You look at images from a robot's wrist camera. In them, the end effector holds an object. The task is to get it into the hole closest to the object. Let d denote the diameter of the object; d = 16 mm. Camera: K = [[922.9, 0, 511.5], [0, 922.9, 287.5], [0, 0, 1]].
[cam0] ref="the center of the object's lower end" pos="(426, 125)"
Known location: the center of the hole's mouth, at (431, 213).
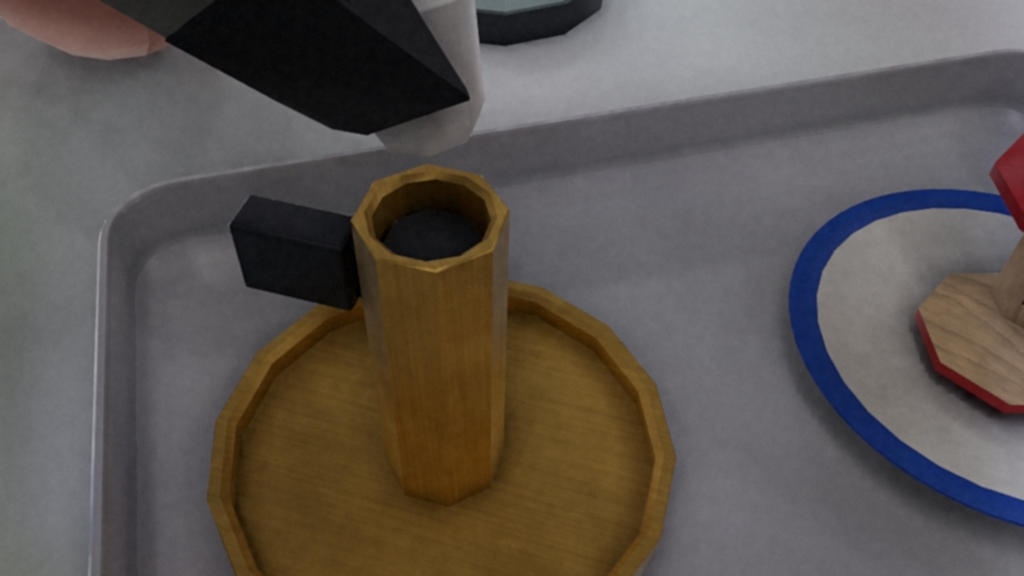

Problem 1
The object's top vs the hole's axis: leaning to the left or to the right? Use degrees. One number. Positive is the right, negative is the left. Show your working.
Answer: Bottom at (426, 125)
10 mm back along its center line: (416, 64)
If it were straight, that would be at (422, 65)
The difference has a component of 6.1 px to the left
At about 7.49 px/mm, that's 6.1 / 7.49 = 0.8 mm
Its top leans asin(0.8 / 10) = 5° that way, so its bottom points to the right
Final answer: -5
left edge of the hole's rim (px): (368, 217)
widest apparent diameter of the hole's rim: 123 px
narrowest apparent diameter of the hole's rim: 84 px
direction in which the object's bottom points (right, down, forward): [0.06, 0.69, 0.72]
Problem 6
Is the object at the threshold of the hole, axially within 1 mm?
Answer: no
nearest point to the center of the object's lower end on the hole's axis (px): (425, 123)
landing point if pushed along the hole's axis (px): (431, 215)
